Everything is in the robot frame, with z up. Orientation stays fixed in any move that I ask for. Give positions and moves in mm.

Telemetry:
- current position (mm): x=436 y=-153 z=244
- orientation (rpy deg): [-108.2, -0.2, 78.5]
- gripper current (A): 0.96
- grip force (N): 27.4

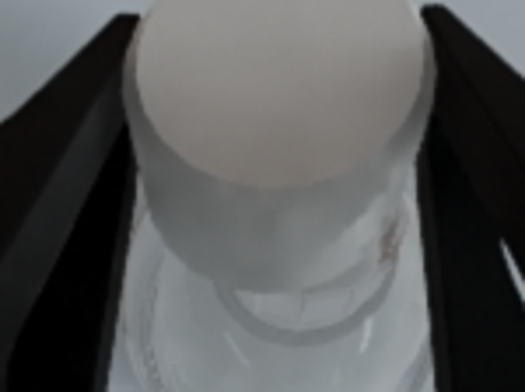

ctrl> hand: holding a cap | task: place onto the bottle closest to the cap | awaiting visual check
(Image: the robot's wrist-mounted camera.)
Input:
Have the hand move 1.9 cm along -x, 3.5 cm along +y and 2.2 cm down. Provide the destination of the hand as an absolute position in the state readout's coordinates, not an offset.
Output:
x=417 y=-118 z=222
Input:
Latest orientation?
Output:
[-108.2, -0.2, 78.5]
